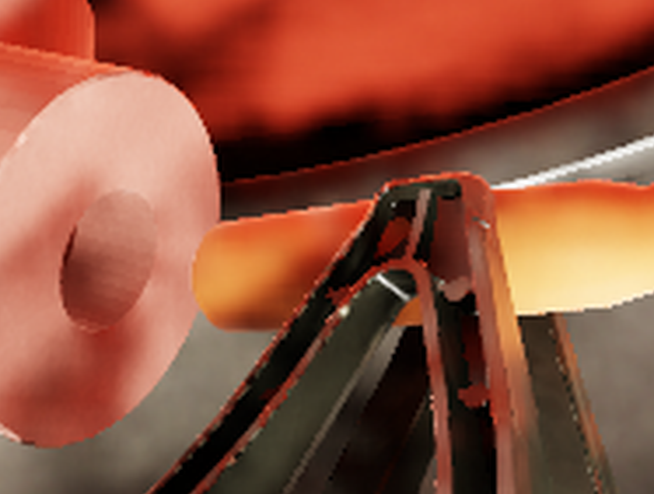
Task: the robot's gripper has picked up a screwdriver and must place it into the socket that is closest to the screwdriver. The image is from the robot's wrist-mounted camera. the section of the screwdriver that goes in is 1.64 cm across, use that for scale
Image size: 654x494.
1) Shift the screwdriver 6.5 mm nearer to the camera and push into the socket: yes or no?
No. Swing the screwdriver's tail end 16° toward the bottom of the picture and 11° further from the camera, pivoting on its leading end. Then make that move, and slide it straight in.
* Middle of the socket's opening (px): [111, 260]
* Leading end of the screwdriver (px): [209, 279]
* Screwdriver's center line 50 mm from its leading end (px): [521, 247]
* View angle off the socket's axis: 53°
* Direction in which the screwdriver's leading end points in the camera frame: [-0.86, 0.13, 0.49]

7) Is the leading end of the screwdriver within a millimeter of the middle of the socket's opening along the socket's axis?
No
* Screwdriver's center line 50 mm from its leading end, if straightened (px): [532, 371]
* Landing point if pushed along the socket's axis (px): [138, 259]
